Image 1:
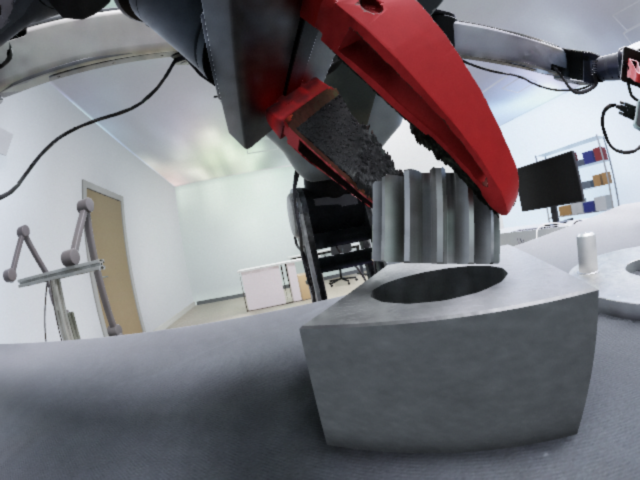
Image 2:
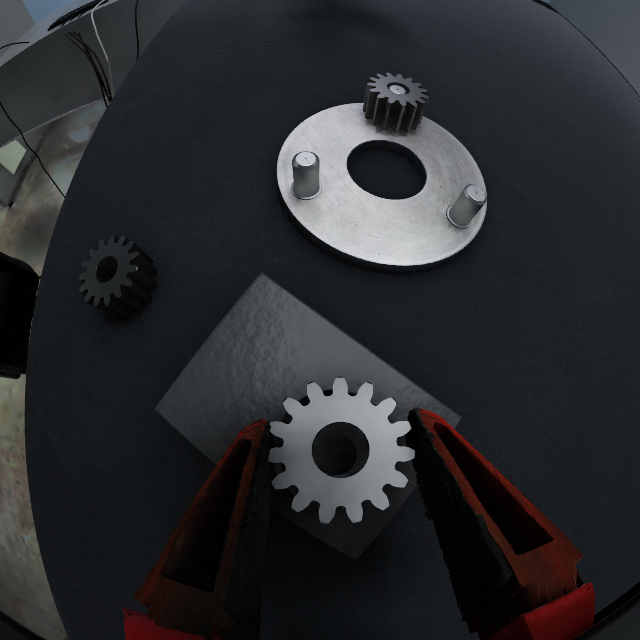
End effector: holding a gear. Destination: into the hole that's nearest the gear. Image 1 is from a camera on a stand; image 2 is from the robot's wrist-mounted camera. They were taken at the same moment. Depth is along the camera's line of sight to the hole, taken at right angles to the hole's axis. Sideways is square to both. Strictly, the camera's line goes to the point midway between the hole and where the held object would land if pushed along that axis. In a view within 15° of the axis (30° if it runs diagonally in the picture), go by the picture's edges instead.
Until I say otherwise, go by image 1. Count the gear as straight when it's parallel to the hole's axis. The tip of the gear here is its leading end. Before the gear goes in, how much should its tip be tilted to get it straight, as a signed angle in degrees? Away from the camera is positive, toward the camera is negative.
+7°
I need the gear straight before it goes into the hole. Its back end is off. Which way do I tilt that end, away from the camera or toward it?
Toward the camera.
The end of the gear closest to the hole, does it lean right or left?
It leans left.
